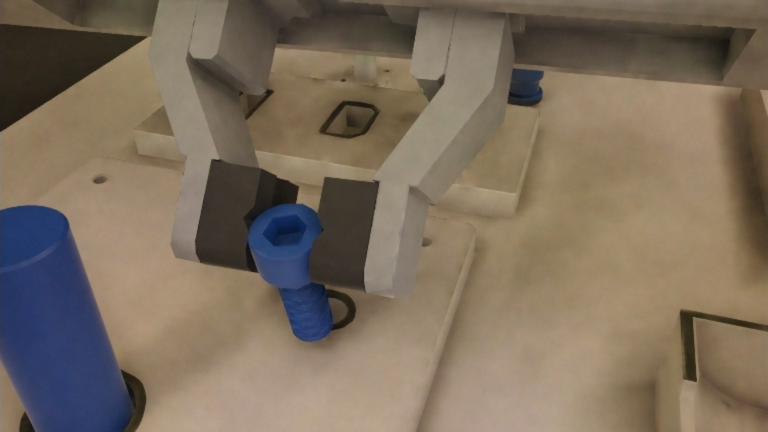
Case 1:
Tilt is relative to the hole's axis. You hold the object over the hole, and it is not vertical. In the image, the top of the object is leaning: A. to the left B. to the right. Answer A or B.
A

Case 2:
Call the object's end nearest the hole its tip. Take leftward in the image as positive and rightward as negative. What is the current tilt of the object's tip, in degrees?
-6.2°

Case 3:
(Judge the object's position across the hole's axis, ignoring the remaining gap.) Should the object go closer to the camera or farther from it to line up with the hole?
Farther

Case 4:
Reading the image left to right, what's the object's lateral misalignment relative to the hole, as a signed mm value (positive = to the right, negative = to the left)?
-2.9 mm

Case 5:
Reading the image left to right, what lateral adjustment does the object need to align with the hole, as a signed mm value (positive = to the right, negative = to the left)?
+2.9 mm

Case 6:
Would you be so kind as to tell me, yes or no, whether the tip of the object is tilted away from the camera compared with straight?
Yes
